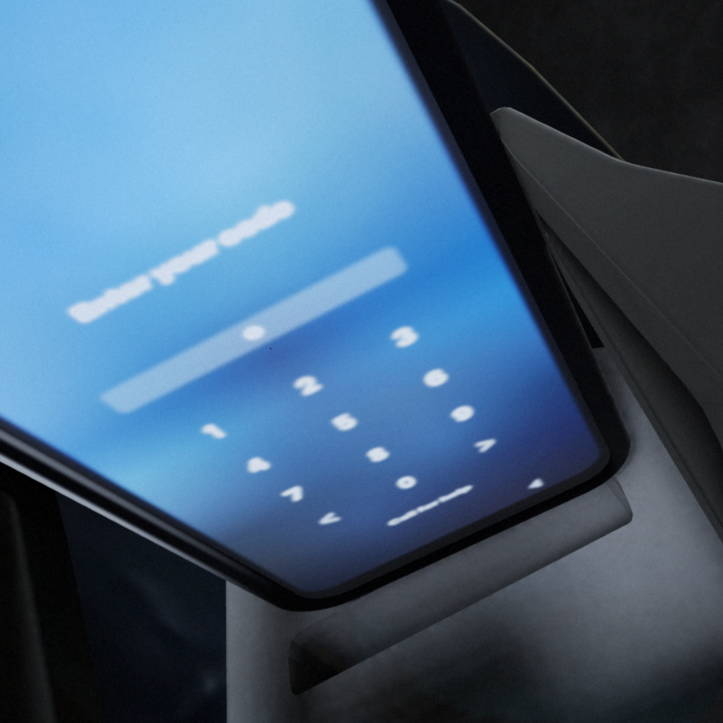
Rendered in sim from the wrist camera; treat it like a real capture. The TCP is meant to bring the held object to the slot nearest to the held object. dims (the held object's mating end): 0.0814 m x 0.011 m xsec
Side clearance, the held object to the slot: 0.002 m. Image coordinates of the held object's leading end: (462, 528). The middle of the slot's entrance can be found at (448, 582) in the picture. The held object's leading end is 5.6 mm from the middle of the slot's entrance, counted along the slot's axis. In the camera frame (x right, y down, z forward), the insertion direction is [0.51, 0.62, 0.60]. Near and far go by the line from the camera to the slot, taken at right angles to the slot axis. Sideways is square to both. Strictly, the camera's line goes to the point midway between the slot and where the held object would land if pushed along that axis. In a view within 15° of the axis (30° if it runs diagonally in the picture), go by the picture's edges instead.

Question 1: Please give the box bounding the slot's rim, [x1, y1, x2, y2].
[286, 464, 636, 698]
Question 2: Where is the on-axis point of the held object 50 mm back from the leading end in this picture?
(366, 431)
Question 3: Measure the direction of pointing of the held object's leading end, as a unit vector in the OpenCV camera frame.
[0.37, 0.52, 0.77]
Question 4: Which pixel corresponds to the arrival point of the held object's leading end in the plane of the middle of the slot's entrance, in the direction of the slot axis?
(474, 540)
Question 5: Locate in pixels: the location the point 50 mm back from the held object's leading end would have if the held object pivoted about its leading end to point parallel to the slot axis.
(330, 398)
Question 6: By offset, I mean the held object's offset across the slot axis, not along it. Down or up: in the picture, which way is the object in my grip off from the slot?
up
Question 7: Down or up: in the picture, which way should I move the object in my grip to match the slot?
down
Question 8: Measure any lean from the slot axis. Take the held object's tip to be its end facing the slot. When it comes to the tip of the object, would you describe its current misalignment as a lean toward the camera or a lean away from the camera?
Away
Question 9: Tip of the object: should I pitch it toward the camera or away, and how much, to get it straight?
Toward, 14°
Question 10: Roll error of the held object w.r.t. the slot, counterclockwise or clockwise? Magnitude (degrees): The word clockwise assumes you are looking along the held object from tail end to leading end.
0 degrees
